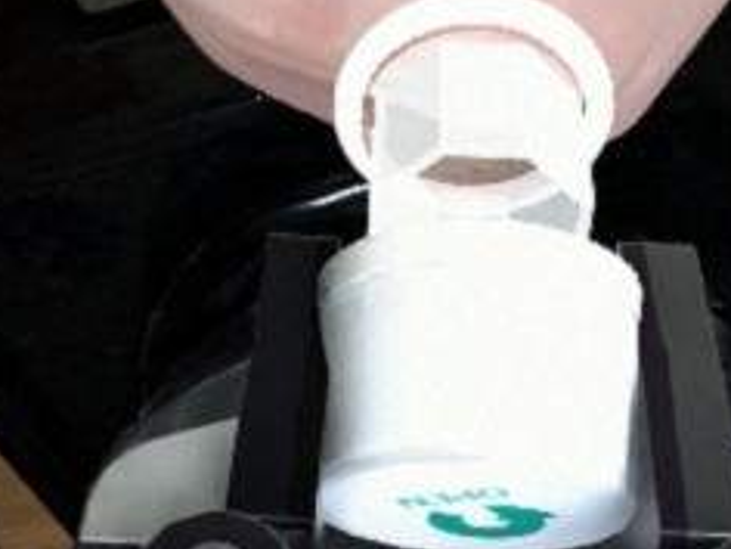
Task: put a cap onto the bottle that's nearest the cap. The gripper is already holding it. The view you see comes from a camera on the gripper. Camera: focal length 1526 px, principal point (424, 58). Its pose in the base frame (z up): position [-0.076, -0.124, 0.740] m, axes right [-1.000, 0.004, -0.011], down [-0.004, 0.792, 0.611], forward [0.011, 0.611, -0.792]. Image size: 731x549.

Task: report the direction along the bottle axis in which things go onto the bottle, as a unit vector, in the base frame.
[0.00, 0.00, -1.00]
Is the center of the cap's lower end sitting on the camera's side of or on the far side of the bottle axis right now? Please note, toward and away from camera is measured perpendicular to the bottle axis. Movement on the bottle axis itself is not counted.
camera's side
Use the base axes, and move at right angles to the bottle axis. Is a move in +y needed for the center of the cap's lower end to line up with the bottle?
yes
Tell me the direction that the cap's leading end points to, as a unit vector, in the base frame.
[-0.02, -0.32, -0.95]
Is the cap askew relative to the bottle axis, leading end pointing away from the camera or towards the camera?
towards
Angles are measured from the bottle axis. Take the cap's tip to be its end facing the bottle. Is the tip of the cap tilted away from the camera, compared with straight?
No
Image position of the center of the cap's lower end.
(479, 291)
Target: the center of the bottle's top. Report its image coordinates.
(478, 230)
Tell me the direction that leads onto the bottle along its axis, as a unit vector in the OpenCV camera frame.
[0.01, -0.61, 0.79]
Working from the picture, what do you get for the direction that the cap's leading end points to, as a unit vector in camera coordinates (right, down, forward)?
[0.03, -0.83, 0.55]
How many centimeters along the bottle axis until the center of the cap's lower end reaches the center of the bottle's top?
1.39 cm
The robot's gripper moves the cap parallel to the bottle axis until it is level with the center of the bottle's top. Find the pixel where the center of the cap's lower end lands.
(476, 193)
